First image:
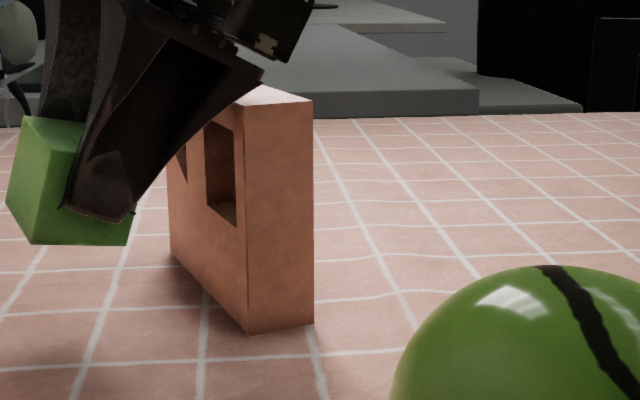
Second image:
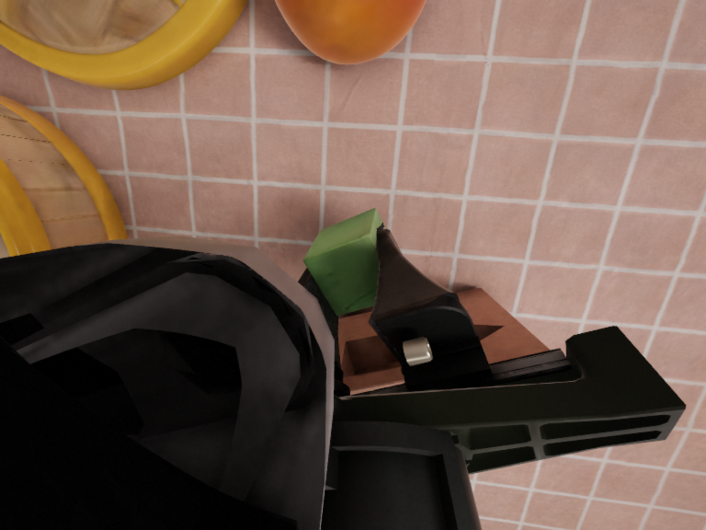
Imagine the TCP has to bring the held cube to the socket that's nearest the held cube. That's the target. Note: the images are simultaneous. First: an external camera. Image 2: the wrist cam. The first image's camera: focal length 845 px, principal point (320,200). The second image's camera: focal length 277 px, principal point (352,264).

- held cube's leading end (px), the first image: (120,184)
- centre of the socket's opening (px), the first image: (219,170)
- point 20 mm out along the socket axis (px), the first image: (167,176)
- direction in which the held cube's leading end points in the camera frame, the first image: [0.79, 0.08, 0.61]
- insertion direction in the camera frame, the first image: [0.90, -0.12, 0.41]
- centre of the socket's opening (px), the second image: (373,352)
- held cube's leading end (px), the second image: (370,287)
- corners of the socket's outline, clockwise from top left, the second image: (345,341), (402,330), (408,365), (338,378)
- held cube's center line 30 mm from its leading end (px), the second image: (344,240)
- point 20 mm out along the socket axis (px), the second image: (363,319)
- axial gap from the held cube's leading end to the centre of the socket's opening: 3.6 cm
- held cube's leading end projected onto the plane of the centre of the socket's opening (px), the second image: (386,346)
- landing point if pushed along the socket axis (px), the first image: (213,174)
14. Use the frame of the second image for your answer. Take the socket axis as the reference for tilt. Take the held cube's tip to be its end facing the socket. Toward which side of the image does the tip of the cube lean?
Right
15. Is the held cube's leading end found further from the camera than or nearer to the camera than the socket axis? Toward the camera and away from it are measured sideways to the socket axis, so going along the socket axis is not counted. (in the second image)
further
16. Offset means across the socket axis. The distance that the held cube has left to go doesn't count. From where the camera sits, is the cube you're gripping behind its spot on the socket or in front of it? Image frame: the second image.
Behind
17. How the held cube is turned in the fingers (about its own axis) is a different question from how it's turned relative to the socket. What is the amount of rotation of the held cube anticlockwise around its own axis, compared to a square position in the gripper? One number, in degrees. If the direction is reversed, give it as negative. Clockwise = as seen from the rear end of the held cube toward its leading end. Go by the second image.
-4
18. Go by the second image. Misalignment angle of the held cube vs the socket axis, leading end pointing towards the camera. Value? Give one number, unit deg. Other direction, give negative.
-13
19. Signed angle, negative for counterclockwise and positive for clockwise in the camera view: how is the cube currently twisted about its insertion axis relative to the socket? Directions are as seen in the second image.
11°
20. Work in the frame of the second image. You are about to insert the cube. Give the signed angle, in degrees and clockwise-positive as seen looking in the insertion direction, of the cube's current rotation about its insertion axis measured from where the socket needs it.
+11°
